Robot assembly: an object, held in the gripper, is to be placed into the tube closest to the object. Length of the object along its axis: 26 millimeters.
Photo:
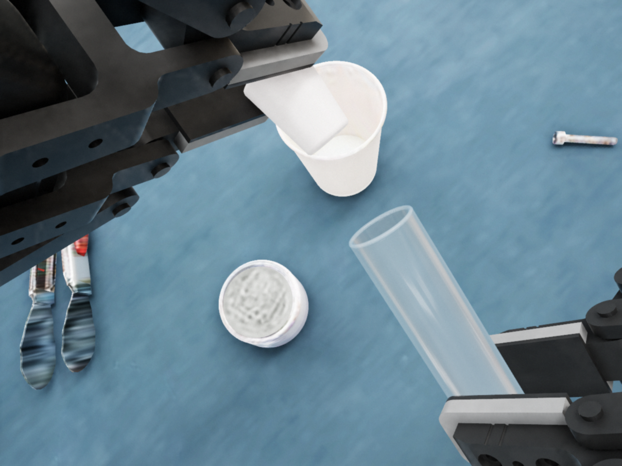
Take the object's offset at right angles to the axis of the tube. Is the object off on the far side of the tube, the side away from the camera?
Yes
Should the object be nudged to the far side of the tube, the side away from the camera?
No
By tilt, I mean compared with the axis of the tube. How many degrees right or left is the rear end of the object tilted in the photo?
7.7° left.
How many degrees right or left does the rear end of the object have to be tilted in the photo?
7.7° right.
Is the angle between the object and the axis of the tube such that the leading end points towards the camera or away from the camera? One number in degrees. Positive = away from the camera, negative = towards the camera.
-5.7
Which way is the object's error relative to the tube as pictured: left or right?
Right
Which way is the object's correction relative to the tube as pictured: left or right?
Left
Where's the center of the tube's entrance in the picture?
(379, 224)
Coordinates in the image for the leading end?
(329, 139)
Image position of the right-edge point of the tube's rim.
(407, 207)
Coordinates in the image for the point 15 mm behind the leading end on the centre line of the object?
(295, 99)
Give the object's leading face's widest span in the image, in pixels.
54
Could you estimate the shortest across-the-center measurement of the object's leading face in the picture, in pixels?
3
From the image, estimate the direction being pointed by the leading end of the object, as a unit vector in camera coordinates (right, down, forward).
[0.65, 0.76, 0.07]
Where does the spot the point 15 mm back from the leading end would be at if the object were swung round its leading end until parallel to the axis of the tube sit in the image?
(301, 94)
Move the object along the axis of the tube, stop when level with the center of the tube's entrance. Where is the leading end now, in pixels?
(379, 219)
